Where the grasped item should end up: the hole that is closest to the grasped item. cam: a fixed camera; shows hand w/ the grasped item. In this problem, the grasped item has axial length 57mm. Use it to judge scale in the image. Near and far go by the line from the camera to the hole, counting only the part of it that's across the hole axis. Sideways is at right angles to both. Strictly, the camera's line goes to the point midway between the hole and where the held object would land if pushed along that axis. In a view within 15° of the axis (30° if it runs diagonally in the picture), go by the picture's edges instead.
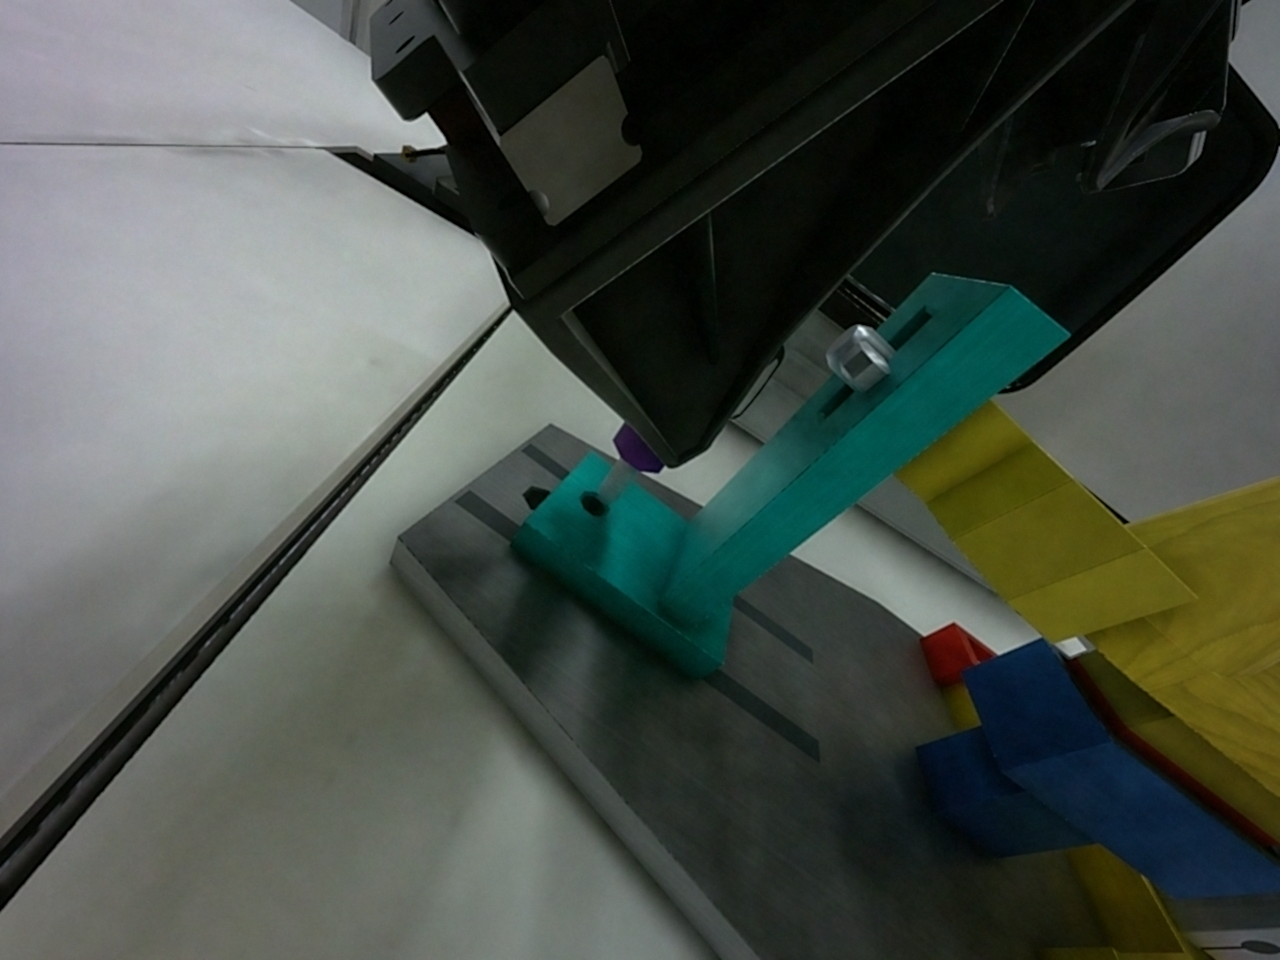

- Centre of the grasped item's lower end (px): (604,499)
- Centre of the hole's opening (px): (594,503)
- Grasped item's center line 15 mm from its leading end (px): (625,470)
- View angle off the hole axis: 50 deg
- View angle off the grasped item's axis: 51 deg
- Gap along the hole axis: 3.9 mm
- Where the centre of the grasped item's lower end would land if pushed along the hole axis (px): (599,506)
